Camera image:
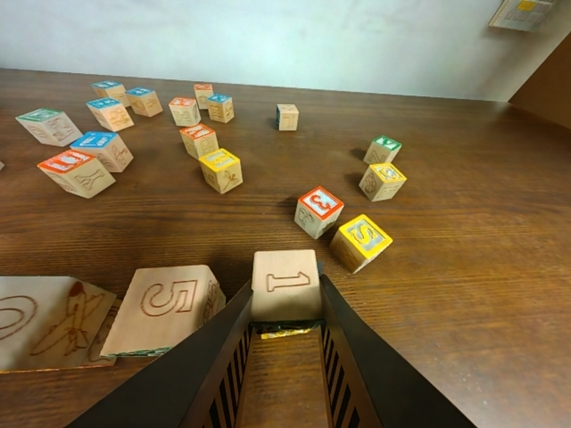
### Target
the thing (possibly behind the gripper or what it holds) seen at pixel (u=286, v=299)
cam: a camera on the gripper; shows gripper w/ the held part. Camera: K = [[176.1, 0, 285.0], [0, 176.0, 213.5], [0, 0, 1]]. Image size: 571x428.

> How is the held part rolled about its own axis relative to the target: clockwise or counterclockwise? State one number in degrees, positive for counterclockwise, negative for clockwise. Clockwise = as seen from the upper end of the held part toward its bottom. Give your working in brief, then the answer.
Across its bottom, its midline runs from (260, 299) to (312, 297)
Matched to the target, that would run from (260, 302) to (311, 294)
So it's rolled about 6° clockwise
Answer: -6
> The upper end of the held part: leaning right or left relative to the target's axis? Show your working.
Bottom at (286, 298)
20 mm back along its center line: (285, 288)
If it were straight, that would be at (290, 287)
The difference has a component of 4.2 px left
At about 2.1 px/mm, that's 4.2 / 2.1 = 2.0 mm
Its upper end leans asin(2.0 / 20) = 6° that way, so its bottom points right
Answer: Left
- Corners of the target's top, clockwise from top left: (258, 276), (305, 271), (317, 326), (261, 334)
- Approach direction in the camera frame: [-0.09, 0.63, 0.77]
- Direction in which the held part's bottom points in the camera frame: [0.01, 0.63, 0.78]
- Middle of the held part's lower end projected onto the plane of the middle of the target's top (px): (285, 300)
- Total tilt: 6 degrees
